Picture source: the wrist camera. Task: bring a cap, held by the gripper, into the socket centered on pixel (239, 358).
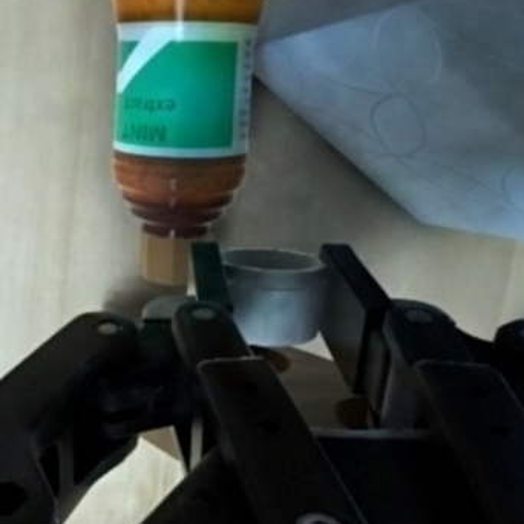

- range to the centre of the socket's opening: 19.5 cm
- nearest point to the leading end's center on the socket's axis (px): (242, 311)
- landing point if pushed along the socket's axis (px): (259, 383)
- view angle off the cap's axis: 72 degrees
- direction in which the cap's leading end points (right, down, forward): [-0.02, 0.98, 0.19]
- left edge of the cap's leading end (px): (210, 326)
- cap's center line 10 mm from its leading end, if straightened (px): (265, 294)
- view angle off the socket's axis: 71 degrees
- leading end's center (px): (263, 331)
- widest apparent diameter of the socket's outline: 103 px
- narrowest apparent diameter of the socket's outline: 33 px

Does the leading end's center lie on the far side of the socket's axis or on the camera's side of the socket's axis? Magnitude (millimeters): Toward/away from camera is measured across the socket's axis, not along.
19.2 mm to the camera's side

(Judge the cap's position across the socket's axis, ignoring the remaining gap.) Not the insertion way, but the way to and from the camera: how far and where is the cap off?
19.2 mm too close to the camera
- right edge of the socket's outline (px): (291, 363)
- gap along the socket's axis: 14.5 mm

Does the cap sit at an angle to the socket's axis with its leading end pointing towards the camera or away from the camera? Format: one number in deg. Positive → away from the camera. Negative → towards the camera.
1
